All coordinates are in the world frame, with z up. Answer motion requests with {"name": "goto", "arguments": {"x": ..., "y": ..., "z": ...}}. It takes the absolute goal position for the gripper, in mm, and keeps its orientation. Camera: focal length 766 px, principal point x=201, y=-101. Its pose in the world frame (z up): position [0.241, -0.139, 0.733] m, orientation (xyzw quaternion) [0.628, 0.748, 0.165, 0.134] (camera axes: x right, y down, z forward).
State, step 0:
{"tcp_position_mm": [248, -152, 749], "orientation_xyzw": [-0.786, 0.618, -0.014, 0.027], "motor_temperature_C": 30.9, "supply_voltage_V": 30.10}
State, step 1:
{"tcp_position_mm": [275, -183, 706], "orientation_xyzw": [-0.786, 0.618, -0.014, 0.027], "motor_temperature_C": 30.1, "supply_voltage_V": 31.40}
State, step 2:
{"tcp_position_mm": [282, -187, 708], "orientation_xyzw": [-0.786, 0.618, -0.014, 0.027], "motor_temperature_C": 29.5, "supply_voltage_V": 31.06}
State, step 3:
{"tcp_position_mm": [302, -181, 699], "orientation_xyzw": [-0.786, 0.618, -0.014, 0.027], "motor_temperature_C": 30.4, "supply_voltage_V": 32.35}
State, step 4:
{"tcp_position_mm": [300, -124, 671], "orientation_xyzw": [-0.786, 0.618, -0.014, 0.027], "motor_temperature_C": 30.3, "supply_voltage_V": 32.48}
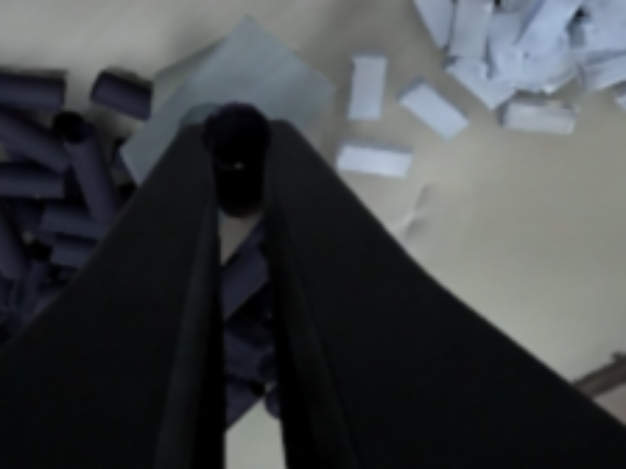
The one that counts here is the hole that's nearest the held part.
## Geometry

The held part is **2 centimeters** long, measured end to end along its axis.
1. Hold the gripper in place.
{"name": "goto", "arguments": {"x": 300, "y": -124, "z": 671}}
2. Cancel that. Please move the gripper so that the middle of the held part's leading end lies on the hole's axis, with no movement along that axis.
{"name": "goto", "arguments": {"x": 296, "y": -128, "z": 664}}
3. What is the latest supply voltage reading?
32.48 V
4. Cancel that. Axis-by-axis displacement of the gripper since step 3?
[-2, 57, -28]
